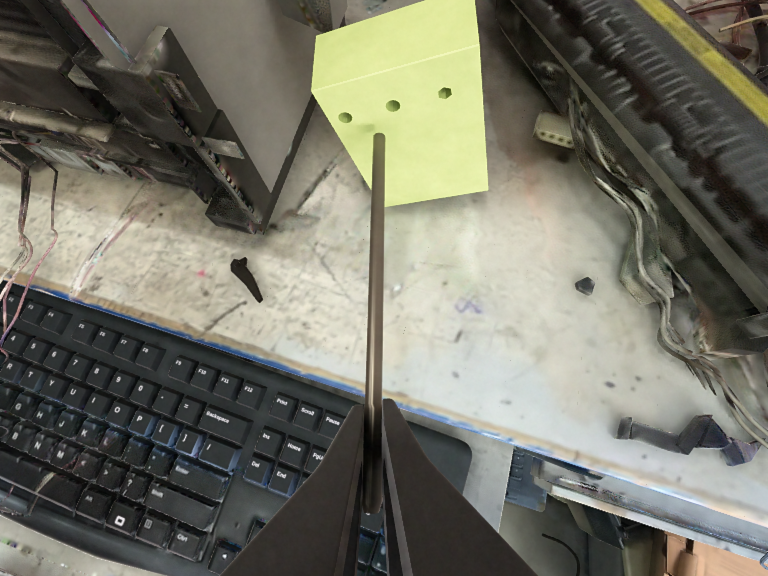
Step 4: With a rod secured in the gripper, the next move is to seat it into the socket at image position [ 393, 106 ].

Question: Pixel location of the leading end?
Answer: x=379, y=137

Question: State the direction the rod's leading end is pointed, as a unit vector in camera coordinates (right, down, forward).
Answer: [0.01, -0.92, 0.38]

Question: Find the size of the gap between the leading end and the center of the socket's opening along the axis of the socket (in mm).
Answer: 7.7

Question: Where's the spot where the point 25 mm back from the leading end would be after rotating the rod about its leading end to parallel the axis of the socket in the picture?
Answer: x=378, y=186

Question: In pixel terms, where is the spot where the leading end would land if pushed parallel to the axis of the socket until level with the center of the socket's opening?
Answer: x=379, y=123

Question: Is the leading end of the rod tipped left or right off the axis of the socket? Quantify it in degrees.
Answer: 0°

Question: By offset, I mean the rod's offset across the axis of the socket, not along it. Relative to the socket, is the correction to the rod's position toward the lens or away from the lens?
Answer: Toward the lens

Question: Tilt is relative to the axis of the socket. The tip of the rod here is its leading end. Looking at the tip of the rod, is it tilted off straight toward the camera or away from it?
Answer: Away

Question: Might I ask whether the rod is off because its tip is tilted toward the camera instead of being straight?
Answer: No

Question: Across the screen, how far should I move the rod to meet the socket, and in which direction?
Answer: 5.8 mm to the right

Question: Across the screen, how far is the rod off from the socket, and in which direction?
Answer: 5.8 mm to the left

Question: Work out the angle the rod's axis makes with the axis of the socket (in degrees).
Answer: 4
